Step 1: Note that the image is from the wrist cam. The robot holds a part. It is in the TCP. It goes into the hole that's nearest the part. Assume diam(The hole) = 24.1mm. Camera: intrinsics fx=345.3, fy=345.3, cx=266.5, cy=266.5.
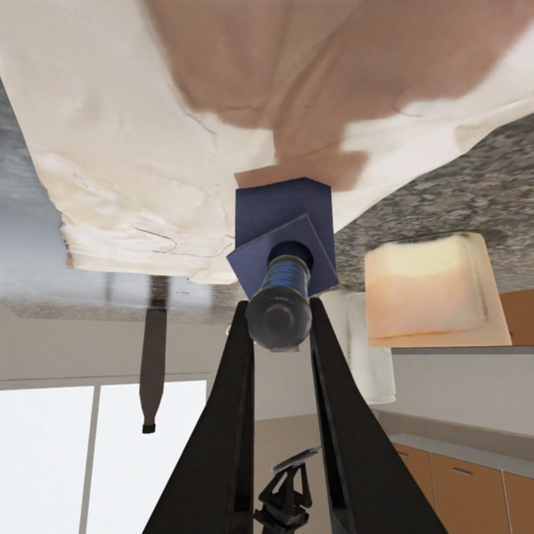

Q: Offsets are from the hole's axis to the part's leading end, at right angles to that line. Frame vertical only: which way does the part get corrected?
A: Toward the top
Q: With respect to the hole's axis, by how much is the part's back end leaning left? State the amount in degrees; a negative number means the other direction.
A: -0.8
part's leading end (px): (287, 276)
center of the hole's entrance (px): (290, 263)
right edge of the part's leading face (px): (309, 276)
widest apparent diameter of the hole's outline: 48 px
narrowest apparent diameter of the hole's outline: 46 px
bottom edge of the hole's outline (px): (289, 286)
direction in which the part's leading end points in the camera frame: [0.11, -0.20, 0.97]
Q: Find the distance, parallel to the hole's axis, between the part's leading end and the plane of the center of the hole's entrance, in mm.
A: Hard to tell when looking along the axis: probably 12 to 30 mm. A look from the side would settle it.
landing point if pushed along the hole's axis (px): (289, 267)
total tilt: 1.4°
